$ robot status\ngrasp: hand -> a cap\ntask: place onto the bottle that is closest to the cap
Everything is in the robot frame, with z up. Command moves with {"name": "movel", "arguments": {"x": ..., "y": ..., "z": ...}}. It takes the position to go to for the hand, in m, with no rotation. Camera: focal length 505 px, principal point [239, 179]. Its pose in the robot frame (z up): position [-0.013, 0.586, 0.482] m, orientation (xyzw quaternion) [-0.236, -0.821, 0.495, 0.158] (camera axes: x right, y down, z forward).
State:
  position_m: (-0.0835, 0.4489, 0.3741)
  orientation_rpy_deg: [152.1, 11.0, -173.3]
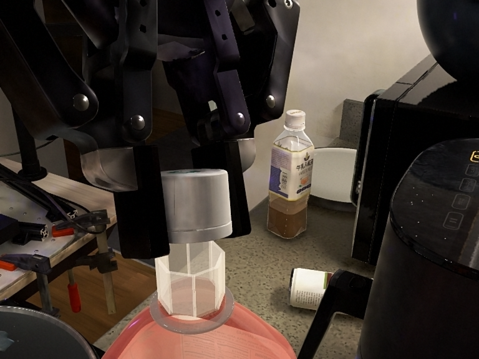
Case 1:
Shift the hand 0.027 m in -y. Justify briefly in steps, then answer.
Now at (-0.0835, 0.4489, 0.3741)
Move by (0.0000, -0.0270, 0.0000)
x: -0.0835 + 0.0000 = -0.0835
y: 0.4489 - 0.0270 = 0.4219
z: 0.3741 + 0.0000 = 0.3741
Answer: {"name": "movel", "arguments": {"x": -0.0835, "y": 0.4219, "z": 0.3741}}
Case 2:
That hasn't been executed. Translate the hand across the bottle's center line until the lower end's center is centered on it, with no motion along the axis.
{"name": "movel", "arguments": {"x": -0.0837, "y": 0.4487, "z": 0.3741}}
